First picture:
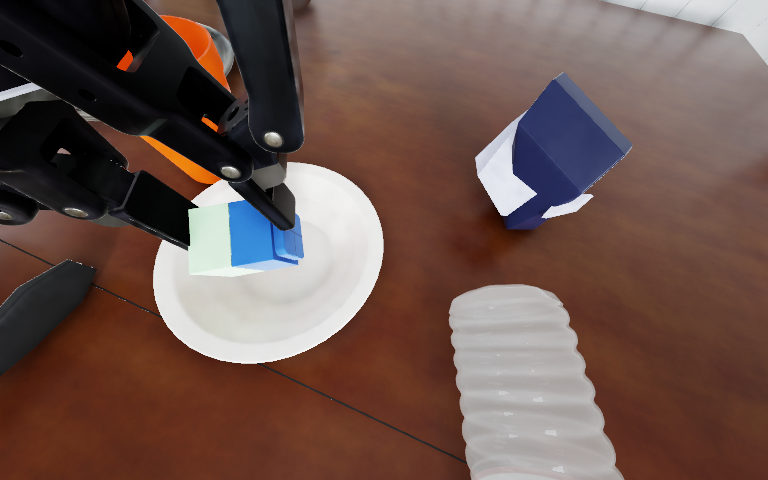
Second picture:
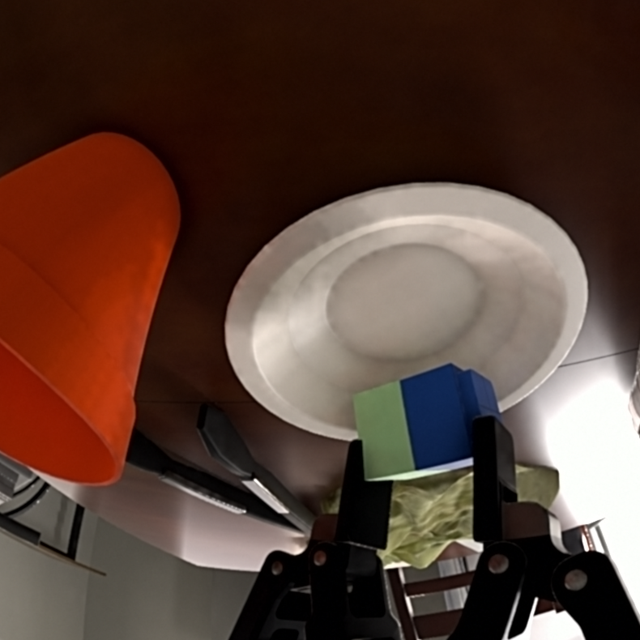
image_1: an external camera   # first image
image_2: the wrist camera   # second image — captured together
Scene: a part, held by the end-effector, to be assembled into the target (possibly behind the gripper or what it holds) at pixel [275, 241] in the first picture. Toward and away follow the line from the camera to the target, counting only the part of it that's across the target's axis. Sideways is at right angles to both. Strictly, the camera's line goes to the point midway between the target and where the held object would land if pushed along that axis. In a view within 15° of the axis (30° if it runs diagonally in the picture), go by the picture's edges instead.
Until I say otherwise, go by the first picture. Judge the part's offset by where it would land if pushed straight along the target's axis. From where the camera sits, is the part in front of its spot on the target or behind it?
in front
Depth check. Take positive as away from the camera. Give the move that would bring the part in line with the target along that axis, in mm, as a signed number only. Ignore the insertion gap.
+3
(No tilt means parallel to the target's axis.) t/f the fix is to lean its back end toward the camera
false
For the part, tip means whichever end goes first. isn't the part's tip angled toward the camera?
no
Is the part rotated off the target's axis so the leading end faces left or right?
Right
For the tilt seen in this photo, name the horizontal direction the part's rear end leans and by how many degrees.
Left, 15°
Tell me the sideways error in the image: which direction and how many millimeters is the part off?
Left, 6 mm
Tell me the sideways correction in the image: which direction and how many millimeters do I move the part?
Right, 6 mm
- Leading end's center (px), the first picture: [264, 244]
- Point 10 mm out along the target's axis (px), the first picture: [270, 234]
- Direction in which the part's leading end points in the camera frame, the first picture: [0.02, 0.19, 0.98]
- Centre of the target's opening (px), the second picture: [416, 358]
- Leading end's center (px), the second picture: [419, 388]
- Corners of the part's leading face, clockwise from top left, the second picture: [352, 394], [451, 362], [481, 380], [396, 407]
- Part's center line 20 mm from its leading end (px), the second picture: [429, 440]
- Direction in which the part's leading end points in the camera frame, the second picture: [-0.16, -0.81, 0.57]
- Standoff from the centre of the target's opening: 9 mm
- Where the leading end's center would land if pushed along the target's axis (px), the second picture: [415, 369]
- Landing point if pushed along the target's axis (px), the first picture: [269, 251]
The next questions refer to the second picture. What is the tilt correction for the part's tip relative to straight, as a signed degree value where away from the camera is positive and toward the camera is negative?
+17°
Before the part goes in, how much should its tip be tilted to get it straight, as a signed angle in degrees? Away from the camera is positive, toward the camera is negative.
+17°
